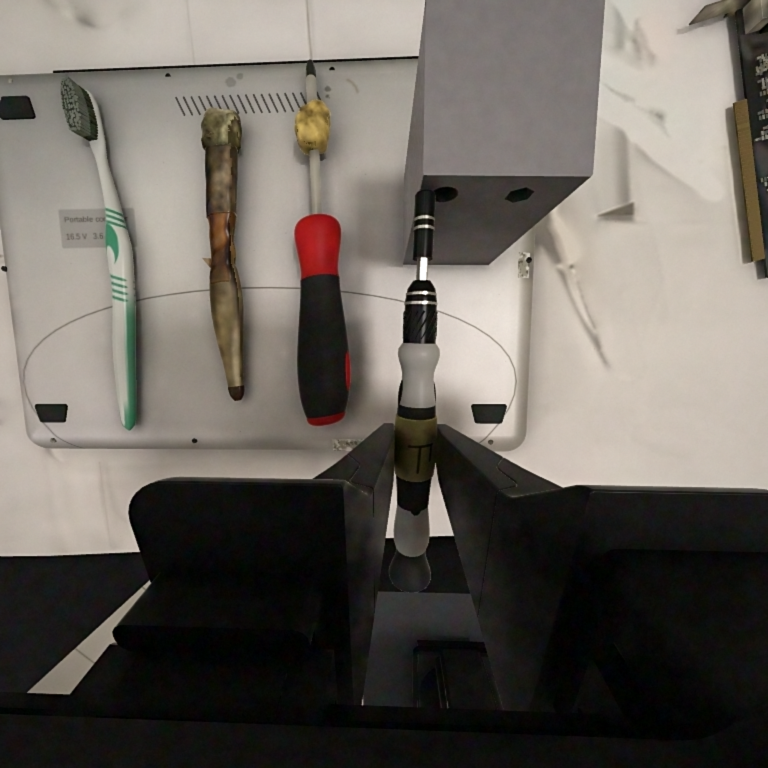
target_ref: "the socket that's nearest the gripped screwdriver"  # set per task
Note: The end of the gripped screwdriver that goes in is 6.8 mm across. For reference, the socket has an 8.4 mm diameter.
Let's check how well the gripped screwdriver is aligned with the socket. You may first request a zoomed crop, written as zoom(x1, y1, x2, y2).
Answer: zoom(350, 160, 500, 310)
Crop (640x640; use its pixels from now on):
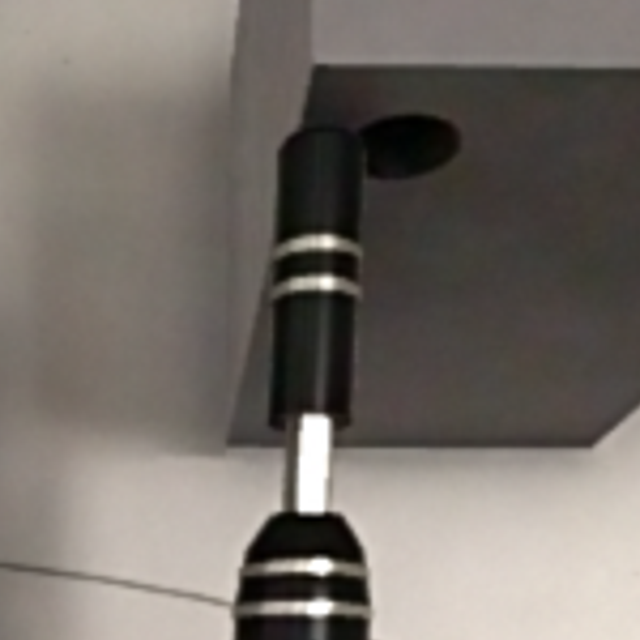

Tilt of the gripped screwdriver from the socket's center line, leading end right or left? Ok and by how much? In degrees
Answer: Right, 2°

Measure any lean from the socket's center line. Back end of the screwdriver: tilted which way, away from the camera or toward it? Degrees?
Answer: Away from the camera, 4°

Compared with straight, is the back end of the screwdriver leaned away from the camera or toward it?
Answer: Away from the camera

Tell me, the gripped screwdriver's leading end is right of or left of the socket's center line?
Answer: Left

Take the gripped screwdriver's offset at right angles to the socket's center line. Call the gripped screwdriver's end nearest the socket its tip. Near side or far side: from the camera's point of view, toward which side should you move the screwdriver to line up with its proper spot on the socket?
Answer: Far side
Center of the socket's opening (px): [402, 148]
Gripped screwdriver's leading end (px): [321, 145]
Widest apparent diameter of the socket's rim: 111 px
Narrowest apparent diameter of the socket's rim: 60 px
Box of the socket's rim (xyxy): [347, 116, 457, 177]
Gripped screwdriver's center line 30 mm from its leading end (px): [304, 563]
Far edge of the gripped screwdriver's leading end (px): [322, 166]
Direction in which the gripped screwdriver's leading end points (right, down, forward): [0.02, -0.98, -0.17]
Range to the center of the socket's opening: 11.4 cm
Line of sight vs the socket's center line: 62°
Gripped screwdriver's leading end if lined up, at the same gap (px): [401, 169]
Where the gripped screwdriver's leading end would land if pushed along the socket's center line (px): [321, 123]
